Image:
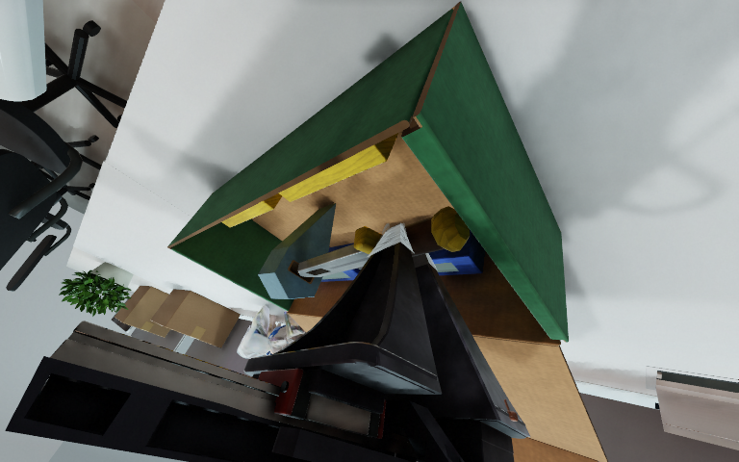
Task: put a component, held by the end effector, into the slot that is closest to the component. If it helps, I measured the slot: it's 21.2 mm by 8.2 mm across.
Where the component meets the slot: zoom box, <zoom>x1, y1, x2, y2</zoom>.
<zoom>270, 230, 370, 330</zoom>
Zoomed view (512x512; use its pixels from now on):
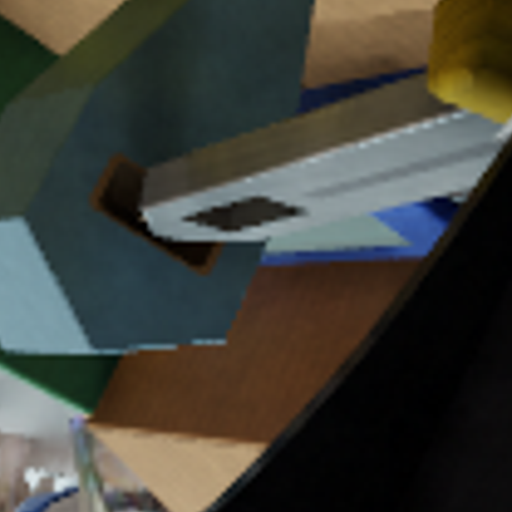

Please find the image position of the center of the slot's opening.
(161, 215)

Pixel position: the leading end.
(165, 215)

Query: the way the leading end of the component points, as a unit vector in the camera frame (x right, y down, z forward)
[-0.67, 0.25, 0.69]

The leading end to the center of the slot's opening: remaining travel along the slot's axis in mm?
1.8 mm

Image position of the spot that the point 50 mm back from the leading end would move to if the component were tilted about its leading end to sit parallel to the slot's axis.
(372, 196)

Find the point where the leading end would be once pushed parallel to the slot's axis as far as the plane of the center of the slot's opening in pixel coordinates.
(159, 215)

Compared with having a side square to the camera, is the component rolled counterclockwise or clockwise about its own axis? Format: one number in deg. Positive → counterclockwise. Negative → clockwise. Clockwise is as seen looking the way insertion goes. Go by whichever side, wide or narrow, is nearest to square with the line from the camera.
-29

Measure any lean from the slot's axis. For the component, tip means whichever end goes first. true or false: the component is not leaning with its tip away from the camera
false

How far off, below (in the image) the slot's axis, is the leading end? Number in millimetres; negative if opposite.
-0.1

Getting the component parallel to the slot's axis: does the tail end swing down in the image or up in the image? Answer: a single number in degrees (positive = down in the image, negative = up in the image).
6

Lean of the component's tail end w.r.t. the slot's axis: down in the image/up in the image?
Up

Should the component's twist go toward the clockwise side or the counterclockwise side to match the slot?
clockwise
